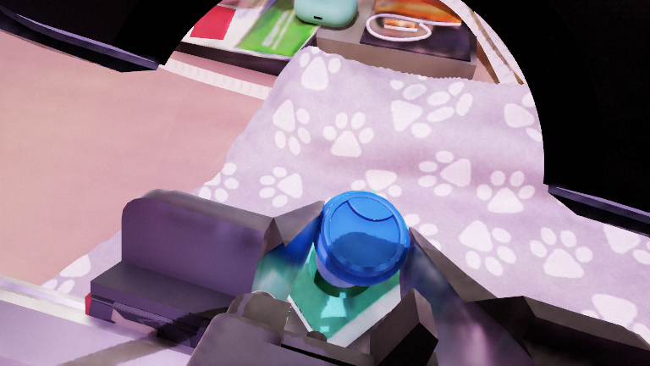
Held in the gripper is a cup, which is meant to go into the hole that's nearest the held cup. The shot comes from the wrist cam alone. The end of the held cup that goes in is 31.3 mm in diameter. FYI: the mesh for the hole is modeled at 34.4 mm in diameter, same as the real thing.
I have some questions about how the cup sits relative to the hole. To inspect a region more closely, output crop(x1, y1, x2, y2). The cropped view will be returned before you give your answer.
crop(280, 170, 450, 340)
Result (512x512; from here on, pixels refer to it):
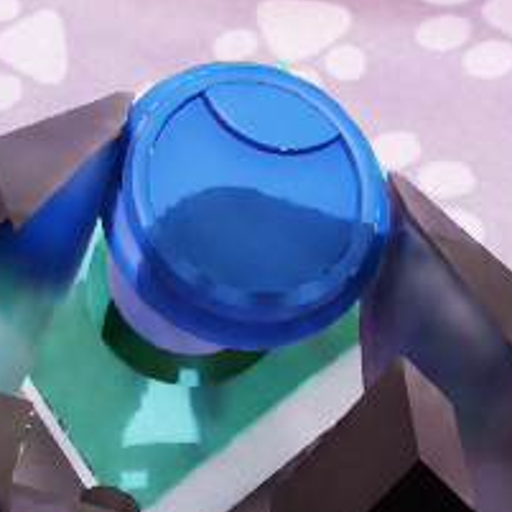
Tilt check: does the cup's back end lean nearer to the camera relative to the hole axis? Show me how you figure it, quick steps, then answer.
Lower end at [188, 270]
30 mm back along its center line: [230, 216]
If it were straight, that would be at [182, 186]
The difference has a component of 28.9 px nearer to the camera
At about 6.58 px/mm, that's 28.9 / 6.58 = 4.4 mm
Its back end leans asin(4.4 / 30) = 8° that way, so its lower end points further from the camera
=> Yes
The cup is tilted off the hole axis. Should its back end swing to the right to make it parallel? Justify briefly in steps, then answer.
Lower end at [188, 270]
30 mm back along its center line: [230, 216]
If it were straight, that would be at [182, 186]
The difference has a component of 45.5 px to the right
At about 7.2 px/mm, that's 45.5 / 7.2 = 6.3 mm
Its back end leans asin(6.3 / 30) = 12° that way, so its lower end points to the left
=> No
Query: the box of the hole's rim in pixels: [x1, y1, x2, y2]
[86, 188, 292, 385]
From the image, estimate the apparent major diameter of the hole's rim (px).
206 px
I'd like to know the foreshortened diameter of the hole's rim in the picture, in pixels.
196 px
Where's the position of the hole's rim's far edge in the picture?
[183, 187]
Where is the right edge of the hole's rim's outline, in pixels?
[293, 275]
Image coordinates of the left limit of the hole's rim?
[85, 287]
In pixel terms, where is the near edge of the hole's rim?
[195, 385]
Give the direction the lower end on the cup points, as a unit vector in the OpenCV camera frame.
[-0.15, 0.44, 0.88]
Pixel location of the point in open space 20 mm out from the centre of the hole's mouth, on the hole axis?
[185, 230]
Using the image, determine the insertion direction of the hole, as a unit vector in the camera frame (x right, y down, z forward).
[0.07, 0.57, 0.82]
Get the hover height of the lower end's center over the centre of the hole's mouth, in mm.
4.6 mm
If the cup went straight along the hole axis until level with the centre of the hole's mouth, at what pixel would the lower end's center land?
[188, 281]
